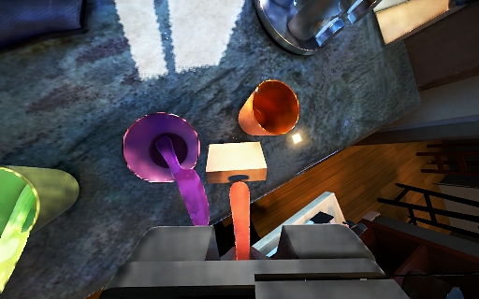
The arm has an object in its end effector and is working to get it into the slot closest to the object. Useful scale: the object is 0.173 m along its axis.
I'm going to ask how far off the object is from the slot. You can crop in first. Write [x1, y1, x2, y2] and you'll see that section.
[180, 140, 290, 250]
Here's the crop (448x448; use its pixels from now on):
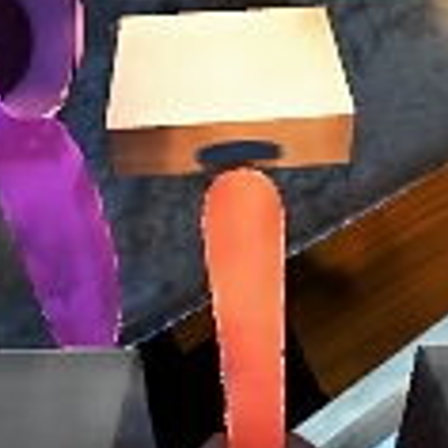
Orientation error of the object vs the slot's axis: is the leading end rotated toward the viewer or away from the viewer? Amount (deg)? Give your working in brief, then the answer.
Leading end at (241, 173)
50 mm back along its center line: (254, 346)
If it were straight, that would be at (254, 333)
The difference has a component of 14.9 px away from the viewer
At about 2.23 px/mm, that's 14.9 / 2.23 = 6.7 mm
Its back end leans asin(6.7 / 50) = 8° that way, so its leading end points toward the viewer
Answer: toward, 8°
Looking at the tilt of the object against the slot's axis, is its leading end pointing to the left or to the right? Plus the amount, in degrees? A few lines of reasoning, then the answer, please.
Leading end at (241, 173)
50 mm back along its center line: (254, 346)
If it were straight, that would be at (254, 333)
The difference has a component of 1.8 px to the left
At about 4.19 px/mm, that's 1.8 / 4.19 = 0.4 mm
Its back end leans asin(0.4 / 50) = 0° that way
Answer: 0°
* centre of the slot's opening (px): (239, 151)
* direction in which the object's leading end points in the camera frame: [-0.06, -0.69, 0.72]
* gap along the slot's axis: 9.0 mm
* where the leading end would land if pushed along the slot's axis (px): (239, 151)
